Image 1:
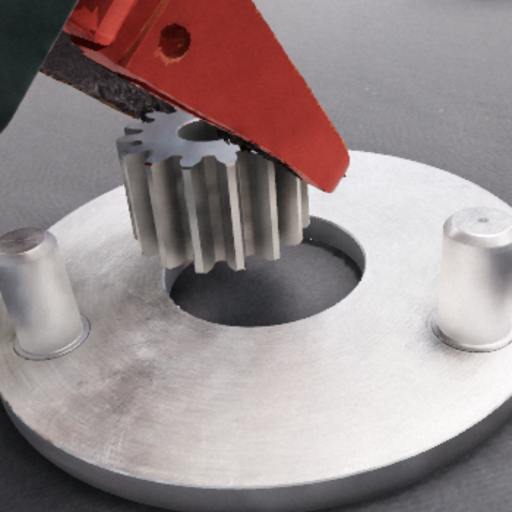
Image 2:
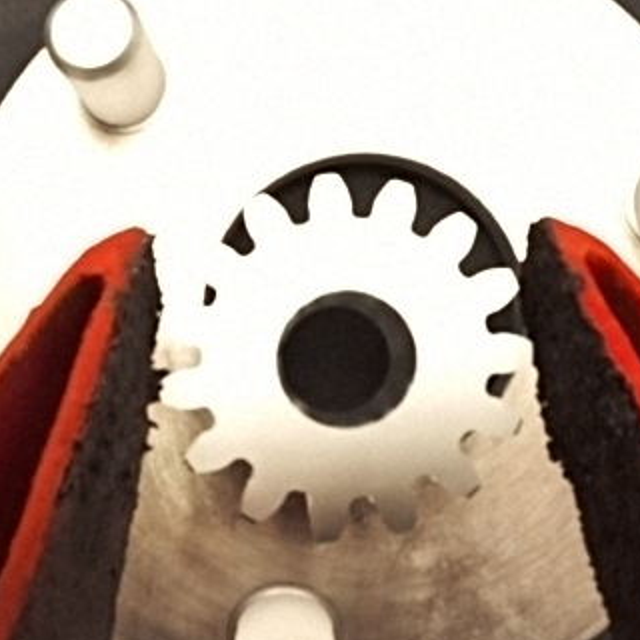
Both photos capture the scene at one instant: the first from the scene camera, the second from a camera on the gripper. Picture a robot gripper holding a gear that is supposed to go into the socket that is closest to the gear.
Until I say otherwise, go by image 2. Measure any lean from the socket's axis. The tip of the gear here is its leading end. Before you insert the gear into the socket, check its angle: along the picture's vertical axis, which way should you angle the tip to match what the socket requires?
Up

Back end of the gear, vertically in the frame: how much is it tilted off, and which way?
2.2°, up

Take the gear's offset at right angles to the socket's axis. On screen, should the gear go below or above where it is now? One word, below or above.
above

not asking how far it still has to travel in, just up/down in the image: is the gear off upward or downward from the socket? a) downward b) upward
a

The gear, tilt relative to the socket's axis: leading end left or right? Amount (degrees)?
0.3° right
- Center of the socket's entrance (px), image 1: [263, 262]
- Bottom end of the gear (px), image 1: [221, 227]
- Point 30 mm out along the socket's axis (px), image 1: [250, 153]
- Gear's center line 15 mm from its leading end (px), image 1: [215, 170]
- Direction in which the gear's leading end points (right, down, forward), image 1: [0.08, 0.85, 0.52]
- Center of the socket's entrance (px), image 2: [367, 310]
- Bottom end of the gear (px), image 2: [335, 359]
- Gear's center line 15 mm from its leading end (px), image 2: [341, 359]
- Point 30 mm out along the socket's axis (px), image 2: [391, 304]
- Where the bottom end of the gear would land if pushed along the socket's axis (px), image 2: [331, 356]
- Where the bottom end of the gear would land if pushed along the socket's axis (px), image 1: [227, 265]
